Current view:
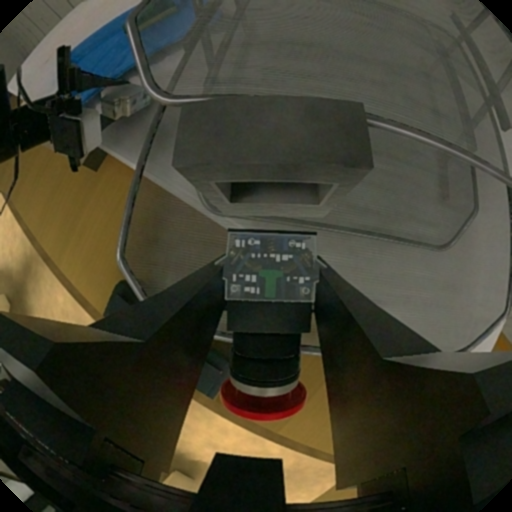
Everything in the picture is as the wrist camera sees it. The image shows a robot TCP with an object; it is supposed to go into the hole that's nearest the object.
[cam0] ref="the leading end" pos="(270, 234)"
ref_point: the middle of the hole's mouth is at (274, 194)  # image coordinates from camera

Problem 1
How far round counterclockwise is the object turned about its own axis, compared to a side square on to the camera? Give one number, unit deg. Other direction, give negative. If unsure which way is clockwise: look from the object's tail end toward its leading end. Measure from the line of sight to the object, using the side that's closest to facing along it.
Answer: -4
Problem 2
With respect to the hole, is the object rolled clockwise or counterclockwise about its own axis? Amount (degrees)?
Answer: clockwise, 5°
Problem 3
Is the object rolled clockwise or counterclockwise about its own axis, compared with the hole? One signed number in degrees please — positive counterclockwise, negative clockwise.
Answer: -5
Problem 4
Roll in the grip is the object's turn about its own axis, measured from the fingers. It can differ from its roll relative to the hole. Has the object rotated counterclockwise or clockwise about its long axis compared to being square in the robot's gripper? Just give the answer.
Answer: clockwise
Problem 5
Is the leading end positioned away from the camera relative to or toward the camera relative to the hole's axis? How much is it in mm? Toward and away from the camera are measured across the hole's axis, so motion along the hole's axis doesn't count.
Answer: toward, 0.7 mm
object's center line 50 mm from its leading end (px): (265, 353)
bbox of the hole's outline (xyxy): [213, 182, 334, 205]
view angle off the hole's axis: 73°
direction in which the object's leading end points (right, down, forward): [0.04, -1.00, 0.03]
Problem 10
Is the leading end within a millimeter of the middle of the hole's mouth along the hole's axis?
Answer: no
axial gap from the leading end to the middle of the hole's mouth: 17.3 mm
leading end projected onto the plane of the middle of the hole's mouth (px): (271, 193)
